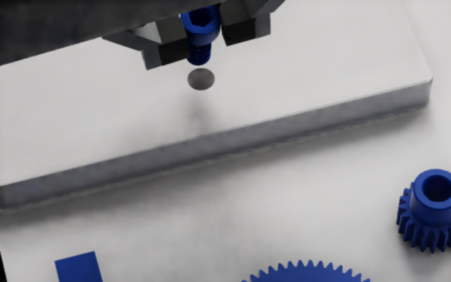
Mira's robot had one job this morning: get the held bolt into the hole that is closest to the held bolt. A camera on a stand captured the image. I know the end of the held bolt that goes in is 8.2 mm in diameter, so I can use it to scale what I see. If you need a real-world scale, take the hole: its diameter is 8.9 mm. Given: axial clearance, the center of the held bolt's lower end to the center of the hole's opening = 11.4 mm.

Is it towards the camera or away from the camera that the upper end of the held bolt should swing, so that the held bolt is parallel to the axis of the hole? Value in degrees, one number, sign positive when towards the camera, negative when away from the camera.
-12

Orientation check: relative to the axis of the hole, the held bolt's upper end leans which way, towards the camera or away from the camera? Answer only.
towards

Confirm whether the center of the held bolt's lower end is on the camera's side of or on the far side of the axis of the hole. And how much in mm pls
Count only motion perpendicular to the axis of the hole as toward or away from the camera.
1 mm to the far side

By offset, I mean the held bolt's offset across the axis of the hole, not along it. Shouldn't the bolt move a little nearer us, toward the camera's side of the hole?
Yes

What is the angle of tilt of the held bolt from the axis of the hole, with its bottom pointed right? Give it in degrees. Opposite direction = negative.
-3

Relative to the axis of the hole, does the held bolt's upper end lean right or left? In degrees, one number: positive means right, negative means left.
3

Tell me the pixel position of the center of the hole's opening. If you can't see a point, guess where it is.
x=201, y=79

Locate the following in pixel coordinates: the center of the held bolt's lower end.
x=198, y=54

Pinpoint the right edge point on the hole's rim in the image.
x=214, y=78

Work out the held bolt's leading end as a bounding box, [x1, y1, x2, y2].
[185, 43, 210, 66]

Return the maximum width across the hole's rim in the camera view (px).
27

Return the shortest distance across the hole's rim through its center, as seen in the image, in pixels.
22

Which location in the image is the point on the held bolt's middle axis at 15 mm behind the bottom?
x=199, y=34

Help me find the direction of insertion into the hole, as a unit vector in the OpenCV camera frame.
[0.01, 0.55, 0.83]

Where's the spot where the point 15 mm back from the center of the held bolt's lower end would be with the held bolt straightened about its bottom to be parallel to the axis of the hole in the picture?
x=196, y=26

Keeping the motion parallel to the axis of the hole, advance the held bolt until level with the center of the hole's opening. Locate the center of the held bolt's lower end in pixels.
x=199, y=75
